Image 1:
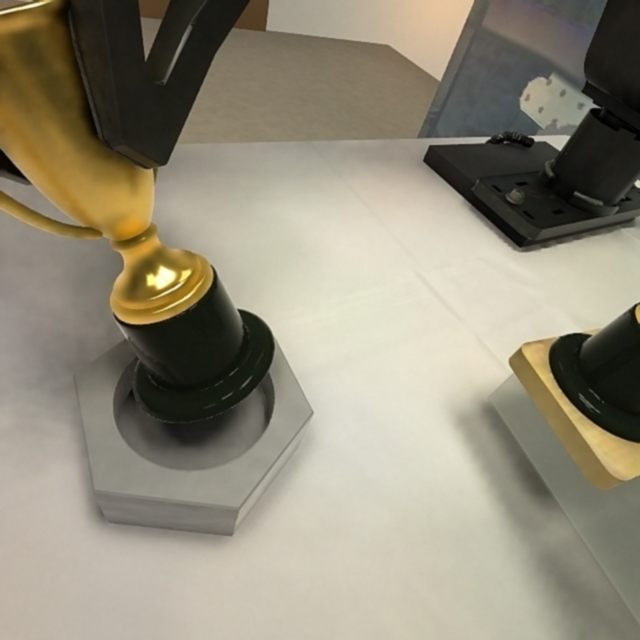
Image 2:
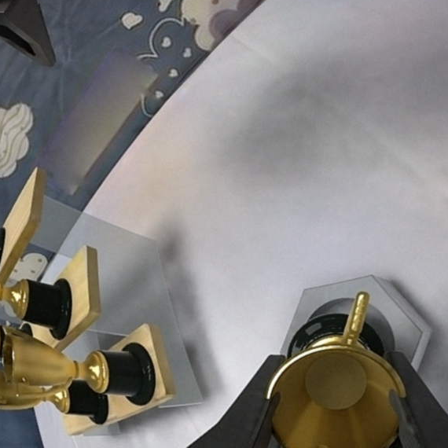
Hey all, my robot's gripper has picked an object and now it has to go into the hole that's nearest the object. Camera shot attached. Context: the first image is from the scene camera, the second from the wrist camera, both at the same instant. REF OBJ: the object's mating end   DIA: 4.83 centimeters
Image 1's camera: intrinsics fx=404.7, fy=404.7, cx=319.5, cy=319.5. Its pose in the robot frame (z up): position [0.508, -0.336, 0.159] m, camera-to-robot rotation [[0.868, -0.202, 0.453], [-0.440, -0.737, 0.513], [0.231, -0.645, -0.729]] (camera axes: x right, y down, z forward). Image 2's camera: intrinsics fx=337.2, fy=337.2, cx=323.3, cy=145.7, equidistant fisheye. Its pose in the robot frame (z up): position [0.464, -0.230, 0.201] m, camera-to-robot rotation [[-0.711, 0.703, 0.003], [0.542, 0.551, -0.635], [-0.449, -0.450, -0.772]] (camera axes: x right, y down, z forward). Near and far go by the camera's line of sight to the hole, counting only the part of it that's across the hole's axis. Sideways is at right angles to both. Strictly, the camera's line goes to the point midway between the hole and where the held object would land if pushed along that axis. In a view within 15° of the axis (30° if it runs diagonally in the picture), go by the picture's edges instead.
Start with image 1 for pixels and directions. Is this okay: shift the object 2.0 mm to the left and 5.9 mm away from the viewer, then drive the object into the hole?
No. That move goes the wrong way. Tilt the object's rear end 23 degrees to the right and 10 degrees toward the viewer, pivoting on its leading end. Move the object 2.0 mm to the left and 5.9 mm toward the viewer. Then push it straight in.
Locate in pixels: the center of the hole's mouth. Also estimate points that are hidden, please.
(198, 393)
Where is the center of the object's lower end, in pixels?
(205, 360)
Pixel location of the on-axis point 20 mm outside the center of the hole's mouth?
(199, 360)
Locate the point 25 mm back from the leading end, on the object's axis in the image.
(173, 305)
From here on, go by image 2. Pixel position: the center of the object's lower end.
(336, 359)
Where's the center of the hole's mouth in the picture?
(345, 346)
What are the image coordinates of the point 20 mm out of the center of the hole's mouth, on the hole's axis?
(328, 348)
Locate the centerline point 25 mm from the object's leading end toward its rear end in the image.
(336, 366)
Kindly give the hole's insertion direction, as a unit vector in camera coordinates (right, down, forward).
[0.45, 0.45, 0.77]
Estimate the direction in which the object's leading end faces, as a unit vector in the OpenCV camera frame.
[0.04, 0.49, 0.87]
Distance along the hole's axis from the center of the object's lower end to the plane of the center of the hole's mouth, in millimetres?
11.5 mm
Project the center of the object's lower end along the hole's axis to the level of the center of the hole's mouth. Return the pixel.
(345, 357)
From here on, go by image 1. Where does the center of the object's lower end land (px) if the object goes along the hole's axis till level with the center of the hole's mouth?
(204, 379)
